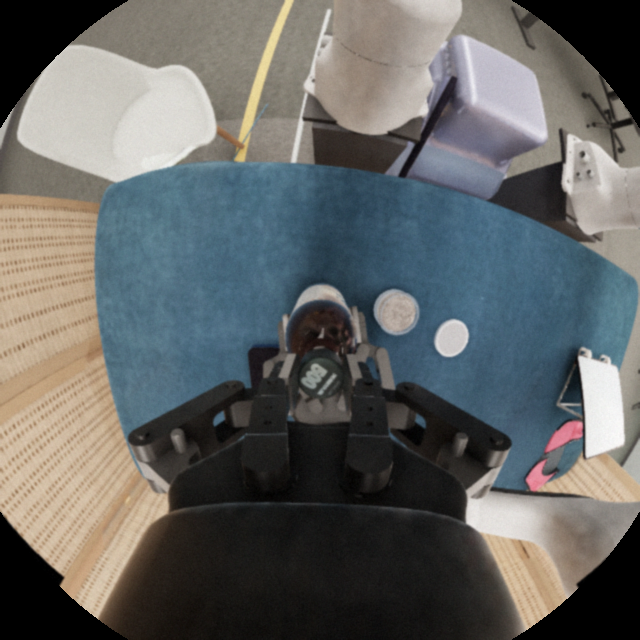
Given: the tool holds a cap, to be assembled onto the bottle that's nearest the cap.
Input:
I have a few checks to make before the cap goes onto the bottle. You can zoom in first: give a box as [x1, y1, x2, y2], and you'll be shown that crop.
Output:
[270, 320, 370, 420]
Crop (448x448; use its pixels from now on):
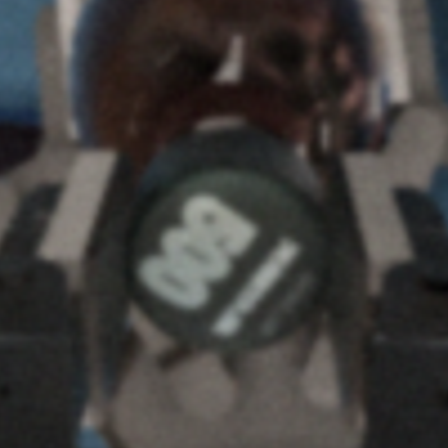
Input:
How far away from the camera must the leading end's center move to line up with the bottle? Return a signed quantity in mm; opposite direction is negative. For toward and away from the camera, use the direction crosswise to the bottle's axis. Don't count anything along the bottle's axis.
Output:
0.6
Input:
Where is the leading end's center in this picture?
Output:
[229, 217]
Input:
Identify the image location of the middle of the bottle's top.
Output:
[229, 191]
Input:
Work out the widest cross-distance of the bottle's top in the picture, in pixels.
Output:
159
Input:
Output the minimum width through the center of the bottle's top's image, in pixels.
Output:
144
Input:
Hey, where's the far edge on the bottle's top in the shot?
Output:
[229, 262]
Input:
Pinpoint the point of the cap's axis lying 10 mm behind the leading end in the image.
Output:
[228, 247]
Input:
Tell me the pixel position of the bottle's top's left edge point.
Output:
[149, 191]
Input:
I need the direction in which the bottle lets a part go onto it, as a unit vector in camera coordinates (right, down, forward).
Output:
[0.01, -0.25, 0.97]
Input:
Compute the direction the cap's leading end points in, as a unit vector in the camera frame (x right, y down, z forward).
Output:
[0.02, -0.23, 0.97]
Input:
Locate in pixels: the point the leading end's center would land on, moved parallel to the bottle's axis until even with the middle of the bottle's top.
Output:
[229, 187]
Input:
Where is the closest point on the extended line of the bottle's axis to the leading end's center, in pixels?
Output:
[229, 221]
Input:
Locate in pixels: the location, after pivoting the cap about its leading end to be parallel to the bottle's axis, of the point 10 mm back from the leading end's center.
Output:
[229, 249]
